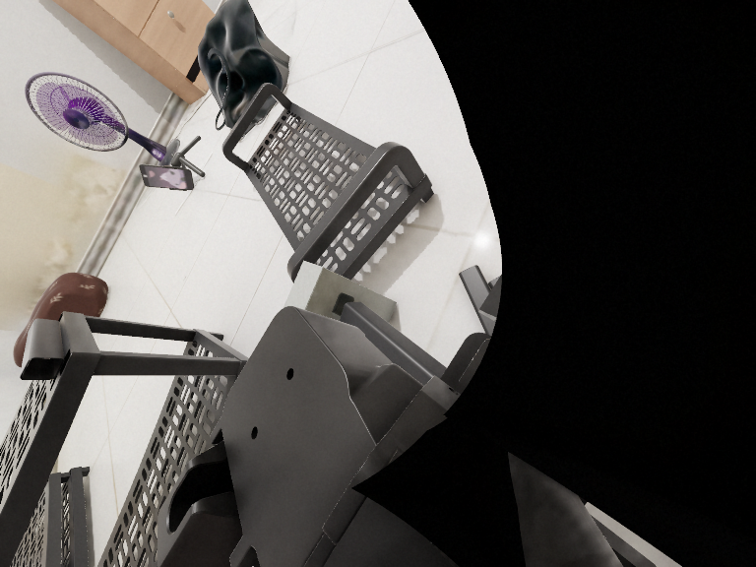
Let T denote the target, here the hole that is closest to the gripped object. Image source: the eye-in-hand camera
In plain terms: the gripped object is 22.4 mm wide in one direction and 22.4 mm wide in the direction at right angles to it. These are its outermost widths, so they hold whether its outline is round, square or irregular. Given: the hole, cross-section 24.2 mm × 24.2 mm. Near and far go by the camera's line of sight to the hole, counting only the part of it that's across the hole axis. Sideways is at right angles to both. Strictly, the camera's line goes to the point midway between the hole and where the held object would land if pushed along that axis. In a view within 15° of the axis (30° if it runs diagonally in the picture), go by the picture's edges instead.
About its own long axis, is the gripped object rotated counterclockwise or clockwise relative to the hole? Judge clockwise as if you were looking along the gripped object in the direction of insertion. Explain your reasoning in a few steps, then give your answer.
Across its leading end, its midline runs from (347, 321) to (354, 301)
Matched to the hole, that would run from (345, 321) to (356, 302)
So it's rolled about 18° counterclockwise
=> Counterclockwise

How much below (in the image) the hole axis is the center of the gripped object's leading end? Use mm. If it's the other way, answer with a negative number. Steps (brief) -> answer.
Leading end at (350, 311), hole at (343, 305)
Gap along the axis ≈ 14.5 mm
Pushed straight in, it lands at (341, 307)
Its miss has a component of 2.4 px down in the image
Scale that way ≈ 0.99 px/mm
Offset = 2.4 / 0.99 = 2.4 mm
=> 2.4

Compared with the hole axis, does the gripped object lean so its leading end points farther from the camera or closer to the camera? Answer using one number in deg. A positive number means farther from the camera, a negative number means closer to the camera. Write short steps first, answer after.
Leading end at (350, 311)
50 mm back along its center line: (384, 340)
If it were straight, that would be at (391, 330)
The difference has a component of 1.2 px closer to the camera
At about 0.61 px/mm, that's 1.2 / 0.61 = 2.0 mm
Its tail end leans asin(2.0 / 50) = 2° that way, so its leading end points farther from the camera
=> 2

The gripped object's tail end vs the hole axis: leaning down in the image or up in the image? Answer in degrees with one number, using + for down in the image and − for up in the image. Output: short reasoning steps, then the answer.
Leading end at (350, 311)
50 mm back along its center line: (384, 340)
If it were straight, that would be at (391, 330)
The difference has a component of 11.9 px down in the image
At about 1.2 px/mm, that's 11.9 / 1.2 = 9.9 mm
Its tail end leans asin(9.9 / 50) = 11° that way, so its leading end points up in the image
=> 11

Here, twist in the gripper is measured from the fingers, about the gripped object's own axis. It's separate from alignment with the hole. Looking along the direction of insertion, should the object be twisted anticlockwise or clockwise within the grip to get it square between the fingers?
clockwise

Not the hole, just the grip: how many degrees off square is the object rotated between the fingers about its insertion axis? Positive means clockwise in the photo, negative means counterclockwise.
-19°

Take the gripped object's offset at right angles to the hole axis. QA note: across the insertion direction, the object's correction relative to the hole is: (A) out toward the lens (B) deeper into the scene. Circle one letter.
B

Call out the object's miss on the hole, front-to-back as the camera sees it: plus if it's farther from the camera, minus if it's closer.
-2.3 mm

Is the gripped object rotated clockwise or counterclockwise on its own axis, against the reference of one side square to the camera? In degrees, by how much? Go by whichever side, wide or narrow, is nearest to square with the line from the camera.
Counterclockwise, 33 deg

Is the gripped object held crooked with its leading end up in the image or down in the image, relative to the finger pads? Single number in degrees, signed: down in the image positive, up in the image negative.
0
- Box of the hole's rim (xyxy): [330, 291, 355, 319]
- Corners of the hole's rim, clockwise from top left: (340, 291), (355, 297), (346, 319), (330, 314)
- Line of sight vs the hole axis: 47 deg
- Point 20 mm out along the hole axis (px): (357, 312)
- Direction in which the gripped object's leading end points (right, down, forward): [-0.64, -0.41, 0.66]
